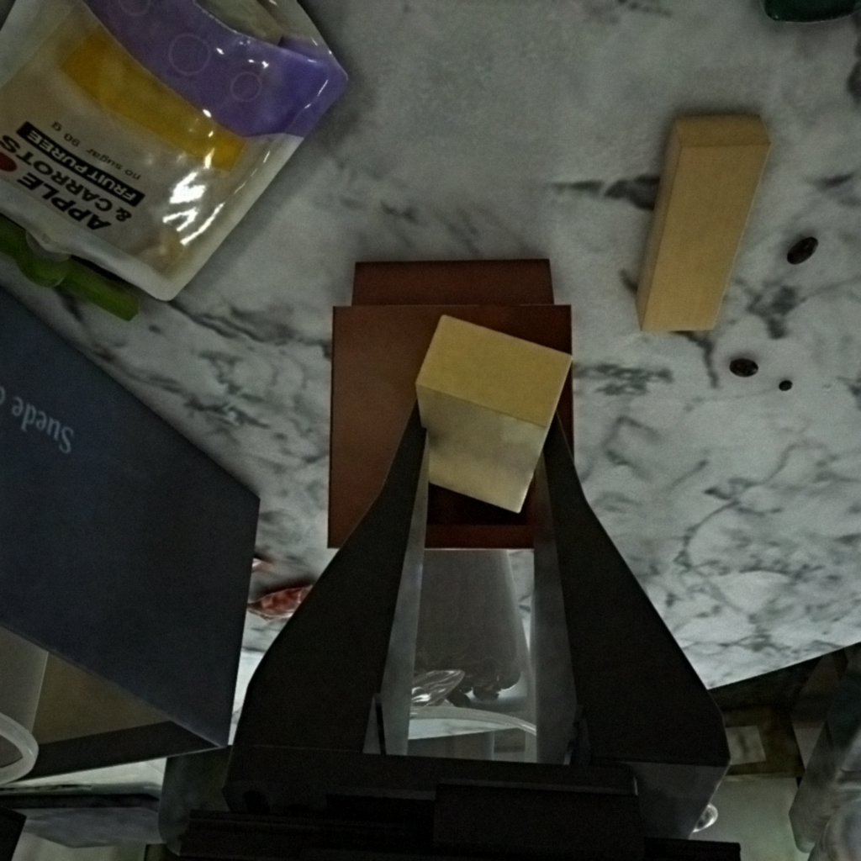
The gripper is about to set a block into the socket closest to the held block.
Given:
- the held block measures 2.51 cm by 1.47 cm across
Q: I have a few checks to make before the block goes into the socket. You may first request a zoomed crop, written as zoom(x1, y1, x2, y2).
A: zoom(390, 330, 630, 570)
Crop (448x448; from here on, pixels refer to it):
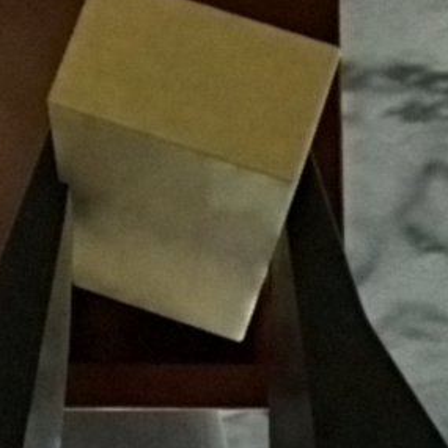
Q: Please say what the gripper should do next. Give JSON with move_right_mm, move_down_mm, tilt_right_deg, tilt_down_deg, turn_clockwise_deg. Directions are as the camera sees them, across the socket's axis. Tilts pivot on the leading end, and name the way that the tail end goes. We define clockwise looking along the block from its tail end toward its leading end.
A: {"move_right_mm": -1.5, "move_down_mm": 3.3, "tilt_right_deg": 0, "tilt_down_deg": 9, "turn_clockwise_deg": -19}
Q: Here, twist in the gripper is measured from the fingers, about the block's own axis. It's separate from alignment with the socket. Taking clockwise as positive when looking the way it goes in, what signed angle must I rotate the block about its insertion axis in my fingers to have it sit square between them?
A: -17°
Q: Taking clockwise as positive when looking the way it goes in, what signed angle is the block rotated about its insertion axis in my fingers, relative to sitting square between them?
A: 17°
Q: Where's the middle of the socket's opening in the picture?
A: (162, 292)
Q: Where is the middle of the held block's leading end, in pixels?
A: (172, 266)
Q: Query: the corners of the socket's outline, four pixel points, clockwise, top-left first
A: (55, 222), (268, 223), (270, 364), (55, 363)
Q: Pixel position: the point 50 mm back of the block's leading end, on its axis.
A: (185, 154)
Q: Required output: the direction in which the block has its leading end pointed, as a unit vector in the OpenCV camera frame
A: [0.03, 0.30, 0.95]
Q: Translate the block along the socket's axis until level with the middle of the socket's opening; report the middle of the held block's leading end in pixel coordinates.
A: (171, 269)
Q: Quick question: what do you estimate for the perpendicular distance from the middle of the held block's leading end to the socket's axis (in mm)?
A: 3.6 mm
